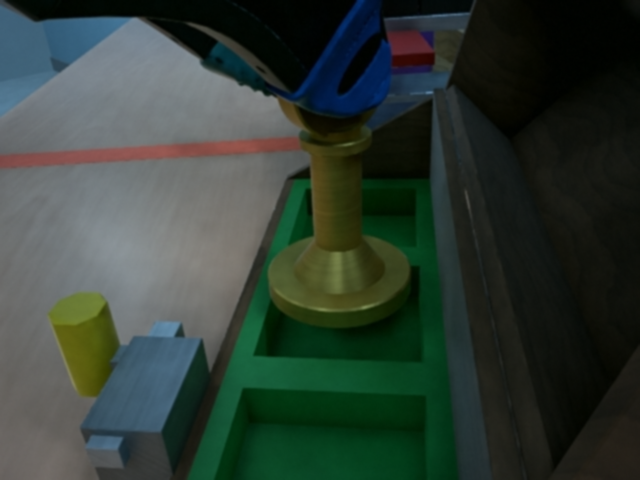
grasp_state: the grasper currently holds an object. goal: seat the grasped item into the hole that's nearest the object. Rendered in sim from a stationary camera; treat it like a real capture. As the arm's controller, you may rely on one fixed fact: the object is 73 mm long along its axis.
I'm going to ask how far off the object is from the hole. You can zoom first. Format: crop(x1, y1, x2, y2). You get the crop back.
crop(110, 110, 470, 470)
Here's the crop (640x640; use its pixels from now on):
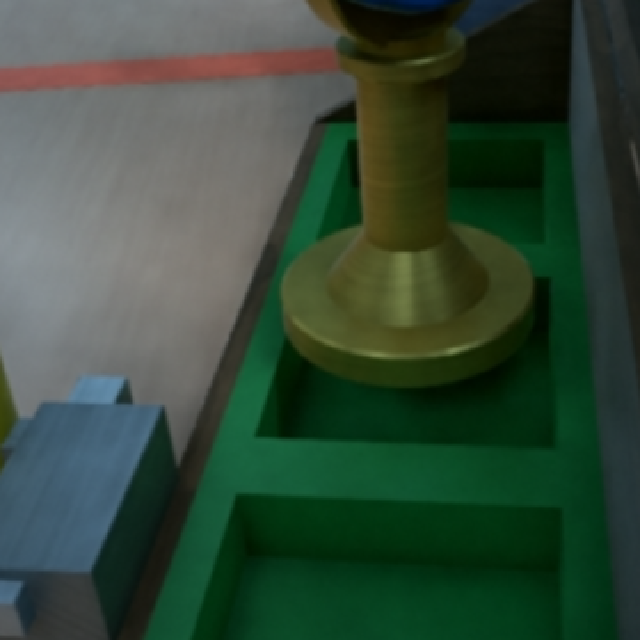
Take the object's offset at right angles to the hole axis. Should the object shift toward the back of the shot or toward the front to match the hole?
Toward the front
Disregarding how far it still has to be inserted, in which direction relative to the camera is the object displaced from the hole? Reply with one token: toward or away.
away
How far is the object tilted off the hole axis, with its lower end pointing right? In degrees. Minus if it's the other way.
-1
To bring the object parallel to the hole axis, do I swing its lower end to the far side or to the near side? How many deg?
Far side, 1°
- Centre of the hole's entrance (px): [416, 349]
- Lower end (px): [408, 311]
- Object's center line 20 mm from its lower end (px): [404, 201]
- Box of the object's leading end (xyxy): [284, 246, 533, 389]
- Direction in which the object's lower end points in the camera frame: [0.04, 0.87, 0.50]
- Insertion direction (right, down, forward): [0.06, 0.86, 0.51]
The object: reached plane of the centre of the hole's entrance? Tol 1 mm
No
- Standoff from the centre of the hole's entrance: 3.7 mm
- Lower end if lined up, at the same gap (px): [415, 330]
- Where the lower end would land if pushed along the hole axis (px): [409, 329]
